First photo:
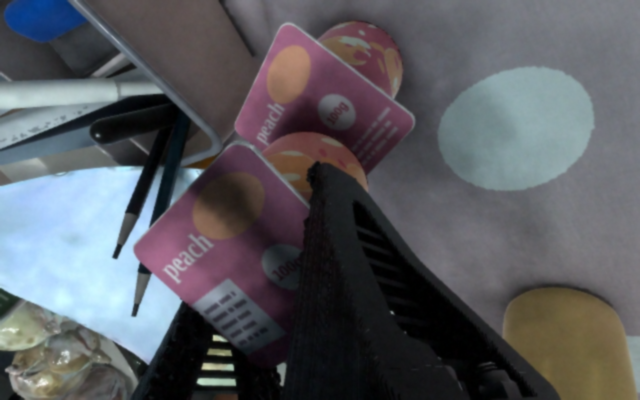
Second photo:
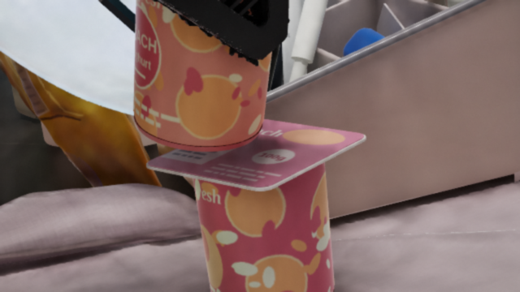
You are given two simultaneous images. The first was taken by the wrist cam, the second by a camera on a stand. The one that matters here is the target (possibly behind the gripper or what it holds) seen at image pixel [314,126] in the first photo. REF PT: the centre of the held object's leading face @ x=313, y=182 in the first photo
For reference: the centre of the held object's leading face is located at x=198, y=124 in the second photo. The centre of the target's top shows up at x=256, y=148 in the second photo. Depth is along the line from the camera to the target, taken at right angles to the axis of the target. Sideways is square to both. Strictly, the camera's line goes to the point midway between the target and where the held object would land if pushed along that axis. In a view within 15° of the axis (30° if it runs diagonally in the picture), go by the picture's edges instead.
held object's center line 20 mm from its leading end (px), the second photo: x=201, y=75
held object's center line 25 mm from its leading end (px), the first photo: x=295, y=211
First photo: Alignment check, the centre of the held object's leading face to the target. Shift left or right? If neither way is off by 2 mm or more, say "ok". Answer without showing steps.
left
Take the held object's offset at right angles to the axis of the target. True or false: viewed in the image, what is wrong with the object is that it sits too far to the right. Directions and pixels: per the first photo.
True
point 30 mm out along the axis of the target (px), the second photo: x=247, y=72
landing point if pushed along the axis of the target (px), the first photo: x=323, y=166
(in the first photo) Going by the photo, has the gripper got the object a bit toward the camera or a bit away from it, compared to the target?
A bit away from the camera, 16.0 mm.
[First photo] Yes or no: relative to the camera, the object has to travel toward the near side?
Yes
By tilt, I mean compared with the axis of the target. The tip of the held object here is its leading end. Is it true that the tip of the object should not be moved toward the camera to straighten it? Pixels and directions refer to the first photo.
No
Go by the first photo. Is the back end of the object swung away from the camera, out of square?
No
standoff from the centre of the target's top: 12.3 mm
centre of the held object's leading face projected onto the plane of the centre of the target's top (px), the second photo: x=202, y=154
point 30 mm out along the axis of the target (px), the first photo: x=284, y=166
